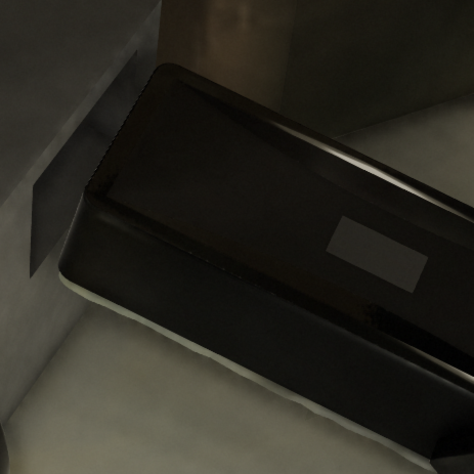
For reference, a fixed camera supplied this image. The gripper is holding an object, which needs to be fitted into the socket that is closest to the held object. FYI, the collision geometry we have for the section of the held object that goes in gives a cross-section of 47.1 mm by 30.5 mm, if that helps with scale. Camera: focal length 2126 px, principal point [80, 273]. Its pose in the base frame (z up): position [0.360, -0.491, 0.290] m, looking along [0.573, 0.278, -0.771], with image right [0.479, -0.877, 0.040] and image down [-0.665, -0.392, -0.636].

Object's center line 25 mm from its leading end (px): [206, 217]
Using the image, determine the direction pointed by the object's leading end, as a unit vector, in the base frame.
[-0.09, 0.98, 0.19]
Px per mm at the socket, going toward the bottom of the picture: 4.5
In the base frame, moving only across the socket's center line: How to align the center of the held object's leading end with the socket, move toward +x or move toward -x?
+x
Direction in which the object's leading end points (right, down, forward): [-0.89, -0.44, 0.08]
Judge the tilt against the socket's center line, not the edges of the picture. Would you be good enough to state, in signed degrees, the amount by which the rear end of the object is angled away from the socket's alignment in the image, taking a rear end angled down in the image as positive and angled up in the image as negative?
+2.9°
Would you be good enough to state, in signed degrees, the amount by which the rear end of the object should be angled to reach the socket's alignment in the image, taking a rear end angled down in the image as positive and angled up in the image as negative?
-2.9°
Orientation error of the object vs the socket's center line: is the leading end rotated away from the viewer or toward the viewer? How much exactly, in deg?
11.5° toward
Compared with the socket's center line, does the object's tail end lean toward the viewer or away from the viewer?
Away
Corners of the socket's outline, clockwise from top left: [137, 48], [129, 143], [29, 280], [32, 185]
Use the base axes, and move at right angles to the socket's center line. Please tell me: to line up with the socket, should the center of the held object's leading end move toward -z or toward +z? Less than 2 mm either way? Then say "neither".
-z
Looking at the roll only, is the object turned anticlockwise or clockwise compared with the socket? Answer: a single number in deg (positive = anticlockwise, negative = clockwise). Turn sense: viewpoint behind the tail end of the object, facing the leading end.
0.1
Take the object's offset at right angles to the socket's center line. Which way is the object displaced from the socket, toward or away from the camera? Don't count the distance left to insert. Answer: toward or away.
toward
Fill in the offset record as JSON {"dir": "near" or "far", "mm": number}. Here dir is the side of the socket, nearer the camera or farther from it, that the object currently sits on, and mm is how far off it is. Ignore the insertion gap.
{"dir": "near", "mm": 4}
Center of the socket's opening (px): [83, 163]
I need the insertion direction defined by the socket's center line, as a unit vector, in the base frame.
[0.00, 1.00, 0.00]
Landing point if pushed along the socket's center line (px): [81, 157]
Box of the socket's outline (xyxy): [29, 48, 137, 280]
